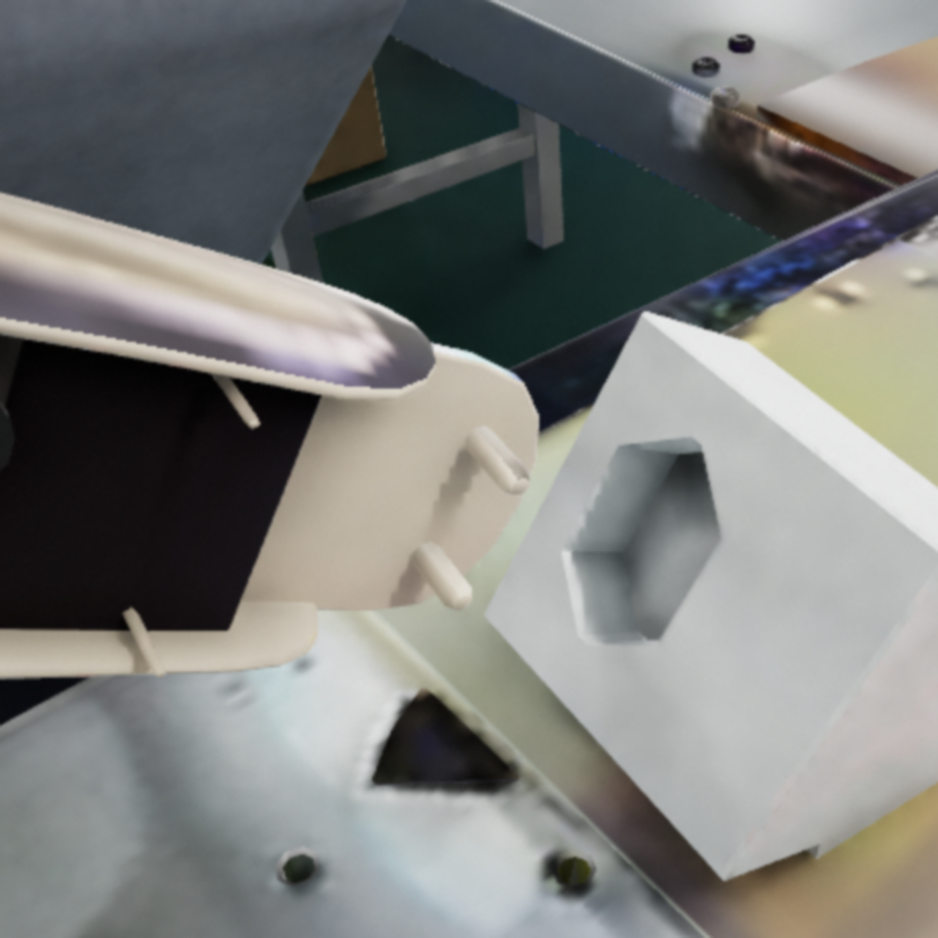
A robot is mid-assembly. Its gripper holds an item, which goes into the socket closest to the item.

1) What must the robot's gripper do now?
Swing the item's tail end 2 degrees toward the bottom of the picture and 5 degrees nearer to the camera, pivoting on its leading end. Move the item 4.1 mm toward the bottom of the picture. Then slide it straight in.
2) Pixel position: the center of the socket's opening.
x=637, y=544
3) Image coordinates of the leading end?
x=515, y=500
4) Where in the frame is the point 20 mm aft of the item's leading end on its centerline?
x=340, y=478
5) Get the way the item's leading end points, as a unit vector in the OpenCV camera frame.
[0.66, 0.02, 0.75]
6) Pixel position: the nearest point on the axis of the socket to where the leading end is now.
x=511, y=540
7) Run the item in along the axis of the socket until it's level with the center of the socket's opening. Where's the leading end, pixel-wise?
x=640, y=509
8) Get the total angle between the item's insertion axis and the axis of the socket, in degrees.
6
